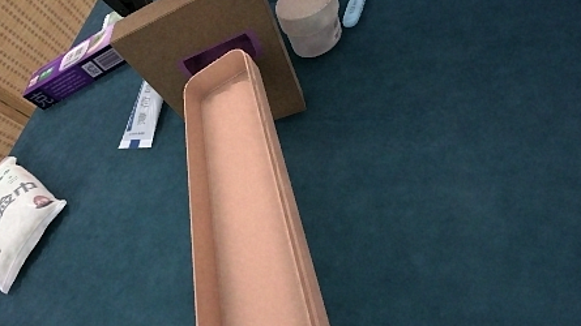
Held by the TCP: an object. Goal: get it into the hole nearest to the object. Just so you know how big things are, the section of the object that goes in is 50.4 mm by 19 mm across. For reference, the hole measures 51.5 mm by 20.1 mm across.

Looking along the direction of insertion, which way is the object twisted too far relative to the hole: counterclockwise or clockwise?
counterclockwise

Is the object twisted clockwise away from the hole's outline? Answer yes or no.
No

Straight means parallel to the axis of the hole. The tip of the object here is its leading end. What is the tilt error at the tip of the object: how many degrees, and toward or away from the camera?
2° away from the camera

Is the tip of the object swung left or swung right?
It's swung left.

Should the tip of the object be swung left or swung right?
It should be swung right.

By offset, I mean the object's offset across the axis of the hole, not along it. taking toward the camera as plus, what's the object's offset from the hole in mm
+4 mm
